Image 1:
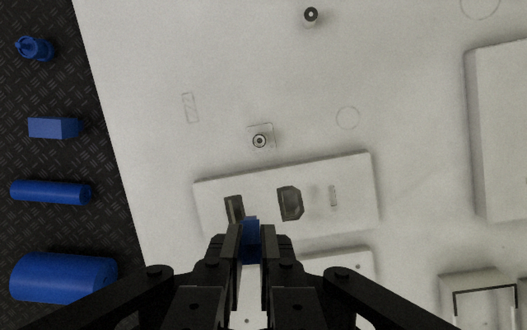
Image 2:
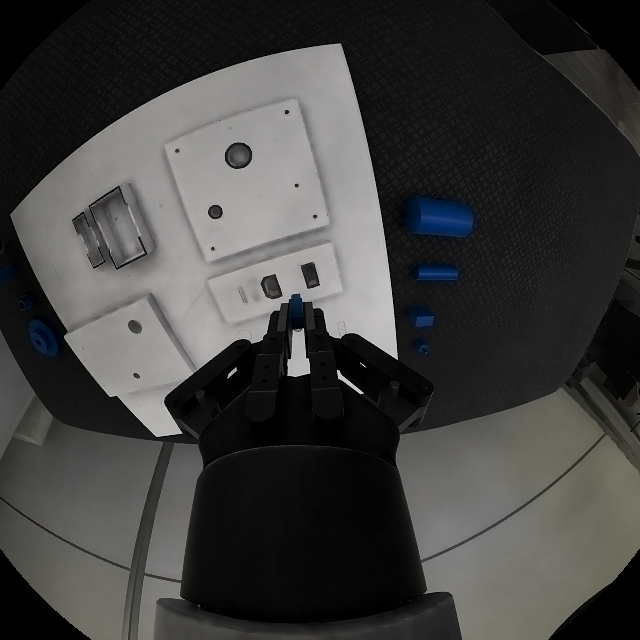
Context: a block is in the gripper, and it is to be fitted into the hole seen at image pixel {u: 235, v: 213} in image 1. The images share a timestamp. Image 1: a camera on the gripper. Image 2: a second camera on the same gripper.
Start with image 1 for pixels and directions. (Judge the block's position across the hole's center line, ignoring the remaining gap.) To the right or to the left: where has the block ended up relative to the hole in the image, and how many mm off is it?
To the right, 12.6 mm
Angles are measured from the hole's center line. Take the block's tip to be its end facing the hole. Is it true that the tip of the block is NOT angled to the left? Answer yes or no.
no
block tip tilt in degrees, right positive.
-4
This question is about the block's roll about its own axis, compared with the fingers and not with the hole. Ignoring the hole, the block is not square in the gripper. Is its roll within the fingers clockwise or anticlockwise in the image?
Anticlockwise
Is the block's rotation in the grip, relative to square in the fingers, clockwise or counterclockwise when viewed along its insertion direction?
Counterclockwise
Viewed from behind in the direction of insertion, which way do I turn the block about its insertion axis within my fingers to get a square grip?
Clockwise
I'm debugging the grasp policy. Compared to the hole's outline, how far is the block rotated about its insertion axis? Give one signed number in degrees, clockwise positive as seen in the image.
6°
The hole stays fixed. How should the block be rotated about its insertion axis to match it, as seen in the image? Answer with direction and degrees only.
counterclockwise 6 degrees
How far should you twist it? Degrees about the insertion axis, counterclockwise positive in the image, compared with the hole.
+6
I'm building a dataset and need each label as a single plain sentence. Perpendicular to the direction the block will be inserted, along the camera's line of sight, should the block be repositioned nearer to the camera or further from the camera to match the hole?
It should be repositioned further from the camera.
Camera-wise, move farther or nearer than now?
Farther
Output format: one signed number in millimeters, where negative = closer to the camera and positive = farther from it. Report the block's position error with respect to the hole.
-8.8
